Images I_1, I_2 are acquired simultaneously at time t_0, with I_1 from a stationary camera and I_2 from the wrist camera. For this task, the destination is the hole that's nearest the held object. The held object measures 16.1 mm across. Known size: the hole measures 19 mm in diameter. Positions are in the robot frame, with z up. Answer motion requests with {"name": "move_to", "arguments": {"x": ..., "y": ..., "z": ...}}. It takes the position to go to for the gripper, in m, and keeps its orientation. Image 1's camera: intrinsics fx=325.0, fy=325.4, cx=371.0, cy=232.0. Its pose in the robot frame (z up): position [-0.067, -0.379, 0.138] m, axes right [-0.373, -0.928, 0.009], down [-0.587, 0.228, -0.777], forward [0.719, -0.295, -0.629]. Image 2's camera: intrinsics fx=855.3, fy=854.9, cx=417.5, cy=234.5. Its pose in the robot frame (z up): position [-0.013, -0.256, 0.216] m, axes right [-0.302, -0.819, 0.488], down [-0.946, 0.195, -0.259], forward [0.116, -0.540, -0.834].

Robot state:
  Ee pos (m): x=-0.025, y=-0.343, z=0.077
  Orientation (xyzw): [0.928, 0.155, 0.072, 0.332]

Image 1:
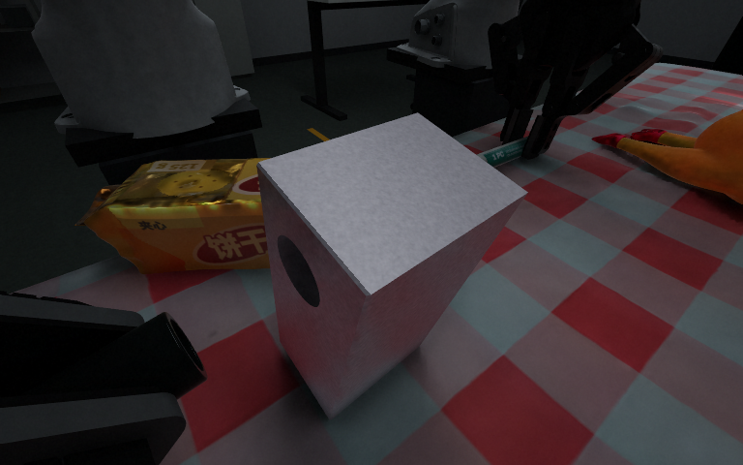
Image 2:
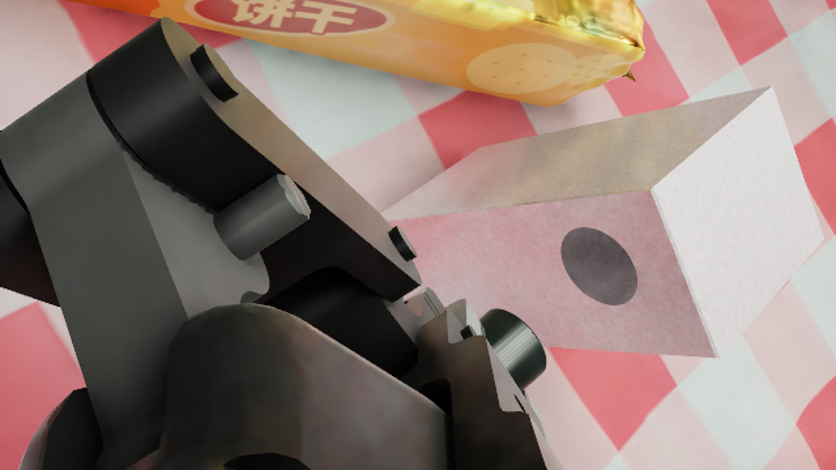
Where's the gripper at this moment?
x=-0.025, y=-0.343, z=0.077

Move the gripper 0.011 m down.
{"name": "move_to", "arguments": {"x": -0.025, "y": -0.343, "z": 0.066}}

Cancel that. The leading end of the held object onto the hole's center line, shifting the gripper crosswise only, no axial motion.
{"name": "move_to", "arguments": {"x": -0.024, "y": -0.343, "z": 0.080}}
